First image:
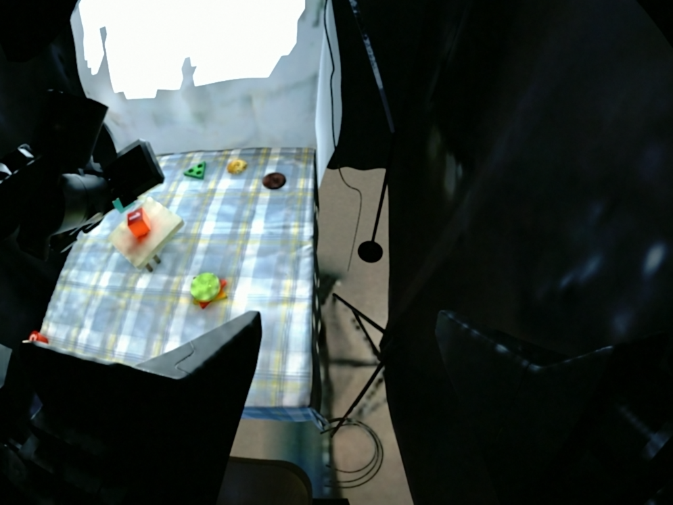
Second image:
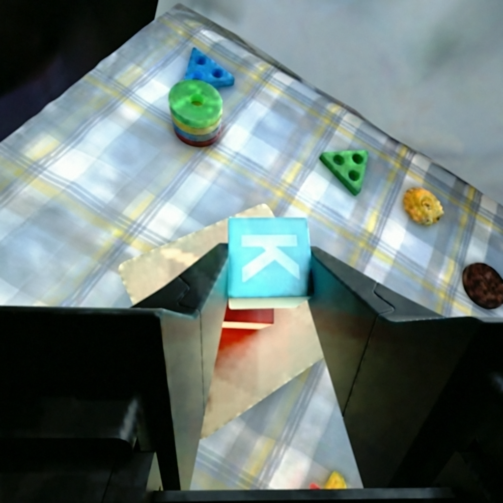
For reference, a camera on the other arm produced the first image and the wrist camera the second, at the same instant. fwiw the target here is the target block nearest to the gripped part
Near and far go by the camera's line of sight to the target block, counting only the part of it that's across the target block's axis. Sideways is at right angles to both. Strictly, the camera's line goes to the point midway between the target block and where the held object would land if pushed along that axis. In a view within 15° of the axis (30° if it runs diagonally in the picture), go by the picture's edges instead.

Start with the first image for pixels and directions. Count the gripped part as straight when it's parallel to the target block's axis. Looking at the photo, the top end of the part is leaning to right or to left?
left
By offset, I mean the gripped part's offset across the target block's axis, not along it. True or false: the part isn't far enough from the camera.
False
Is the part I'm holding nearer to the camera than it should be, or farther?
It's farther than it should be.
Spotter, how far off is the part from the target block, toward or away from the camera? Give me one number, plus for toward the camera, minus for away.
-3 mm
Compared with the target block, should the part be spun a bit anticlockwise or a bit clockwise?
clockwise
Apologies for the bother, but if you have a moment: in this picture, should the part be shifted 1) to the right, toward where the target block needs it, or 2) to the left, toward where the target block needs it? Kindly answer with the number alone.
2
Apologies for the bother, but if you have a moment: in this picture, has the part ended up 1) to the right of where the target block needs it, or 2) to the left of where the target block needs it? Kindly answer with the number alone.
1
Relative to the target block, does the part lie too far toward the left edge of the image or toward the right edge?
It lies too far toward the right edge.
